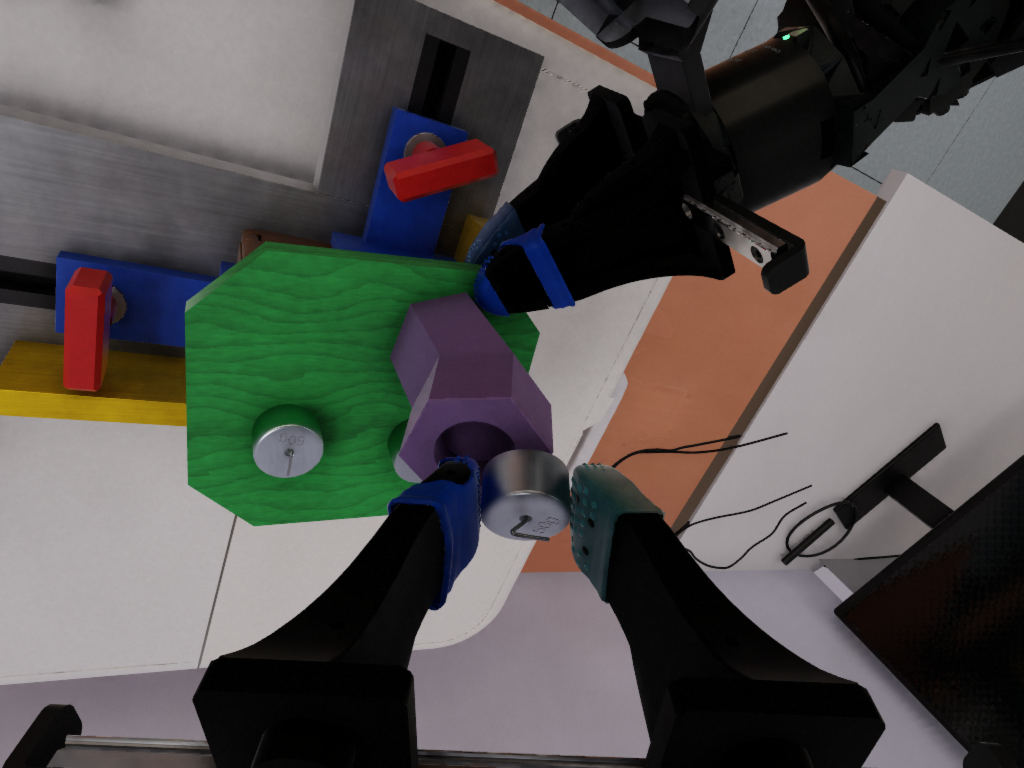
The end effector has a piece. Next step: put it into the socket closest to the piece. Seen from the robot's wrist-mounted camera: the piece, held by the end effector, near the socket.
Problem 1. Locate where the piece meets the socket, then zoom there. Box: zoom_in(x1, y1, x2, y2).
zoom_in(320, 290, 630, 600)
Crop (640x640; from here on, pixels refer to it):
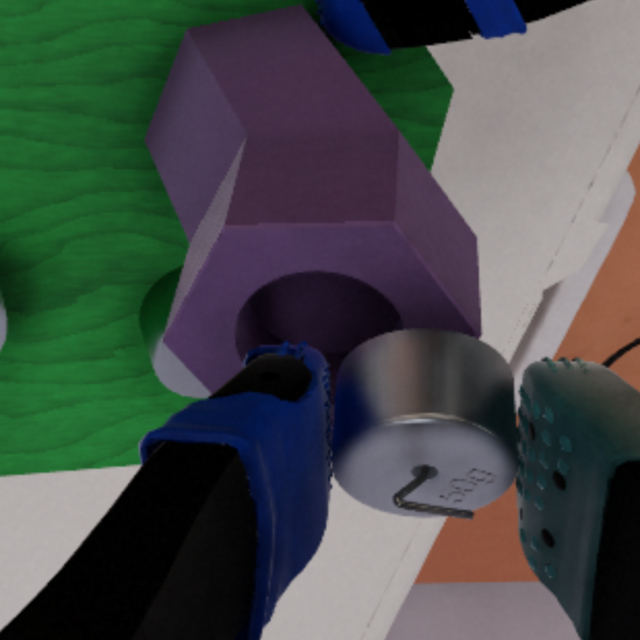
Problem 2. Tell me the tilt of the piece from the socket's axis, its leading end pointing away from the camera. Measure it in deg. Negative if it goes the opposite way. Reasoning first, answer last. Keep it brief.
Leading end at x=425, y=379
20 mm back along its center line: x=424, y=508
If it were straight, that would be at x=424, y=485
The difference has a component of 25.7 px away from the camera
At about 5.59 px/mm, that's 25.7 / 5.59 = 4.6 mm
Its tail end leans asin(4.6 / 20) = 13° that way, so its leading end points towards the camera
So: -13
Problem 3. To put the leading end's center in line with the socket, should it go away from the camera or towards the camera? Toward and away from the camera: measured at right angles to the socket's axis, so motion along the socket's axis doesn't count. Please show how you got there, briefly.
Leading end at x=425, y=379, socket at x=320, y=340
Gap along the axis ≈ 10.4 mm
Pushed straight in, it lands at x=425, y=331
Its miss has a component of 15.5 px towards the camera
Scale that way ≈ 5.29 px/mm
Offset = 15.5 / 5.29 = 2.9 mm
So: away
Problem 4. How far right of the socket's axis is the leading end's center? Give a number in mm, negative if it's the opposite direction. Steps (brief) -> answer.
Leading end at x=425, y=379, socket at x=320, y=340
Gap along the axis ≈ 10.4 mm
Pushed straight in, it lands at x=425, y=331
Its miss has a component of 104.1 px right
Scale that way ≈ 6.82 px/mm
Offset = 104.1 / 6.82 = 15.3 mm
So: 15.3
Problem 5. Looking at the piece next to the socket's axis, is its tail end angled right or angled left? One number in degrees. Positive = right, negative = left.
1
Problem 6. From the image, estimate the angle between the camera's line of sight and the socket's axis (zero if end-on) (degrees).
40
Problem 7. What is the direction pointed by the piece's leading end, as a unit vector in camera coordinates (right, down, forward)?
[0.02, -0.72, 0.69]
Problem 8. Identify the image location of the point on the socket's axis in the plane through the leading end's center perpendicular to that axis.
x=314, y=388
